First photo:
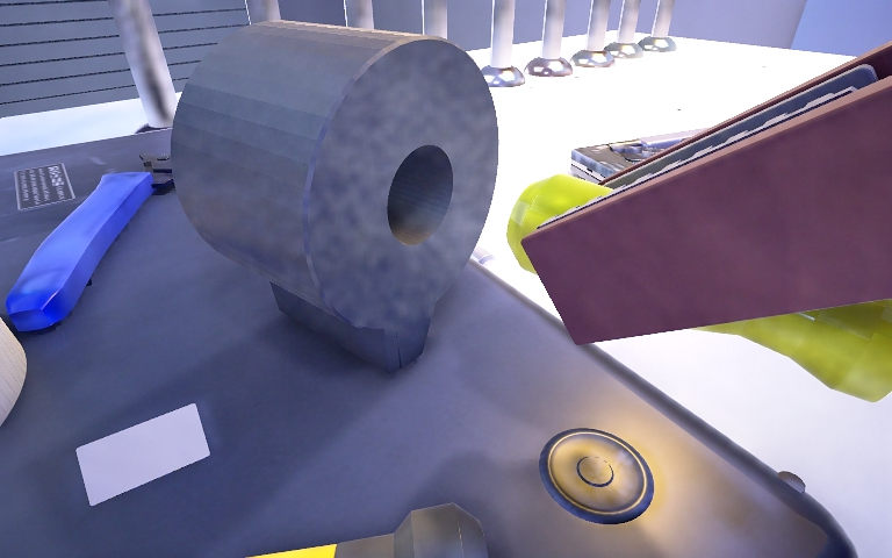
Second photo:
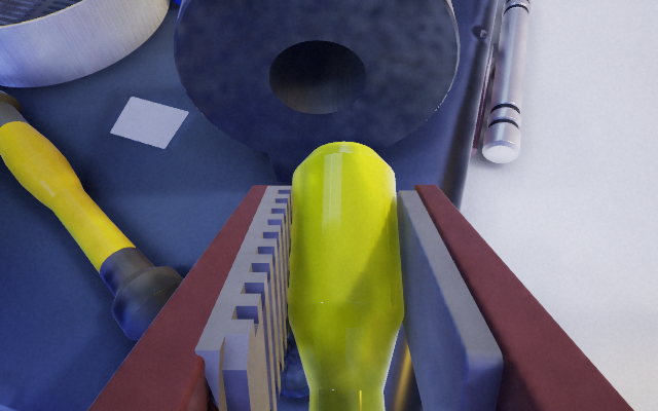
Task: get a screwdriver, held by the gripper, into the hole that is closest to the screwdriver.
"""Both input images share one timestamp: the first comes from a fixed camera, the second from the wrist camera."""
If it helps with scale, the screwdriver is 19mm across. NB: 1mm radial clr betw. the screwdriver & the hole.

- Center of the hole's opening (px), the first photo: (422, 196)
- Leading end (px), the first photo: (524, 215)
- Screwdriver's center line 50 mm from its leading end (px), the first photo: (832, 332)
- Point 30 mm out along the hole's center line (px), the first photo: (555, 238)
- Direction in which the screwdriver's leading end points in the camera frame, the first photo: [-0.78, -0.39, 0.48]
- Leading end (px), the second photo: (342, 160)
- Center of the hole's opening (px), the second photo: (318, 80)
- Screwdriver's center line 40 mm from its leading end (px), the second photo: (347, 390)
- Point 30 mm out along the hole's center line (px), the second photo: (318, 201)
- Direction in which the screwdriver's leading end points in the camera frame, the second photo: [0.00, -0.90, 0.44]
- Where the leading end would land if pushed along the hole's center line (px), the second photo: (339, 80)
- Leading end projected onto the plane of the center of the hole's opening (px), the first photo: (436, 189)

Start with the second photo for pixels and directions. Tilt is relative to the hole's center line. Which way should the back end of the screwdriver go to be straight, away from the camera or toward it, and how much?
Toward the camera, 4 degrees.

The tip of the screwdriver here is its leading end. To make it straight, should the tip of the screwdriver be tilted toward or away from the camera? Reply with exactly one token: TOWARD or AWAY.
AWAY

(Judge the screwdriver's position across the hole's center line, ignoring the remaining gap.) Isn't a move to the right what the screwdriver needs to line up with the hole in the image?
No

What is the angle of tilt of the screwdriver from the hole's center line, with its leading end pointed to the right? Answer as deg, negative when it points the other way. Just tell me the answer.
1
